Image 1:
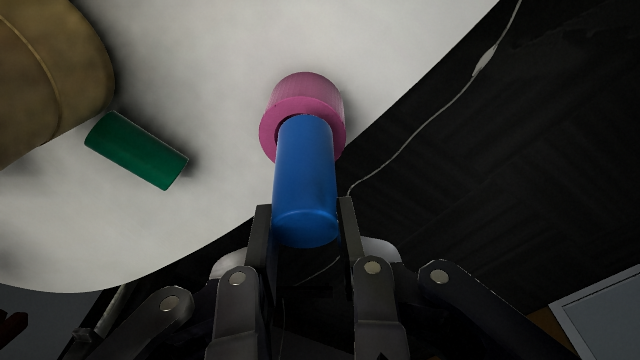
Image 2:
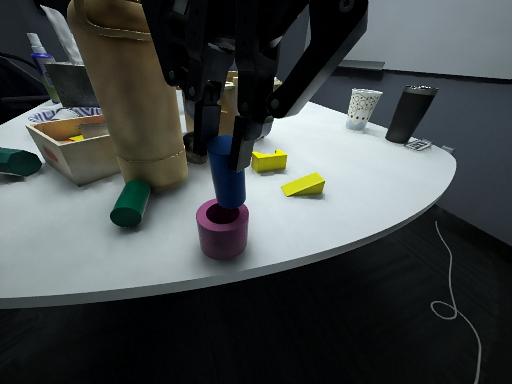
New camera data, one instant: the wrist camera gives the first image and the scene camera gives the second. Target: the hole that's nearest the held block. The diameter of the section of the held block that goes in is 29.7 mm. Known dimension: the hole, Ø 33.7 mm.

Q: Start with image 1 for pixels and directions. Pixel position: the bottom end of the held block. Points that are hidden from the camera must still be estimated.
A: (305, 135)
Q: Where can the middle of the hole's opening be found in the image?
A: (302, 138)
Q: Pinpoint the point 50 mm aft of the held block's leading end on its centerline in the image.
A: (306, 210)
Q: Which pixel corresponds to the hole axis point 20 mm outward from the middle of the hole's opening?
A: (299, 157)
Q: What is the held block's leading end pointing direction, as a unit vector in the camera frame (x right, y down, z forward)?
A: [-0.04, -0.75, 0.66]
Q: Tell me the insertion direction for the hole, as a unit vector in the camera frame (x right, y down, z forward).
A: [0.02, -0.61, 0.79]
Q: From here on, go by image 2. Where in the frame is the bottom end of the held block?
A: (231, 198)
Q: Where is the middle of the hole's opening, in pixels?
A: (223, 212)
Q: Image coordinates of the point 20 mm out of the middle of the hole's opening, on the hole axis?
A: (222, 196)
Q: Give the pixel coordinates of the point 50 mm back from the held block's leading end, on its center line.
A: (226, 156)
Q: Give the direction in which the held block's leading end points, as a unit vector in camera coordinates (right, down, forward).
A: [-0.02, 0.70, 0.71]
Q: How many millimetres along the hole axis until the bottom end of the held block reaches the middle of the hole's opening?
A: 13.7 mm
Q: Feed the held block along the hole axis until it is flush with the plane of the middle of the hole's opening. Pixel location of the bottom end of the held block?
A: (231, 208)
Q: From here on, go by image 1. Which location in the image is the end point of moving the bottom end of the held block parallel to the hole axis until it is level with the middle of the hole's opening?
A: (306, 123)
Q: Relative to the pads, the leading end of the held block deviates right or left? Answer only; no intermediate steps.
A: Right
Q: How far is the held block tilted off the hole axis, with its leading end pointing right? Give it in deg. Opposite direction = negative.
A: -5
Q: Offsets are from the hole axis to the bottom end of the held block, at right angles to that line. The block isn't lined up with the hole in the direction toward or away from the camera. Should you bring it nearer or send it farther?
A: Farther
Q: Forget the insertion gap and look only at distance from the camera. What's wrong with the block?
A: Too close to the camera.
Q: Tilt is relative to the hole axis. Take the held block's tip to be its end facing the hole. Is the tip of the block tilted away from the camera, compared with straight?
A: No
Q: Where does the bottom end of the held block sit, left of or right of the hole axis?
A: Right
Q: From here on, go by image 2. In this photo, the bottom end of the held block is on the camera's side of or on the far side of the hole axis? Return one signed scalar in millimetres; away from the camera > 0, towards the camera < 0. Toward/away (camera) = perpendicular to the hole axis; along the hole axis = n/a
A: 5.7
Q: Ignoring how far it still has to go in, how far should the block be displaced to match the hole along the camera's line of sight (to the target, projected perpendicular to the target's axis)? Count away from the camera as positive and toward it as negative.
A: -5.7 mm
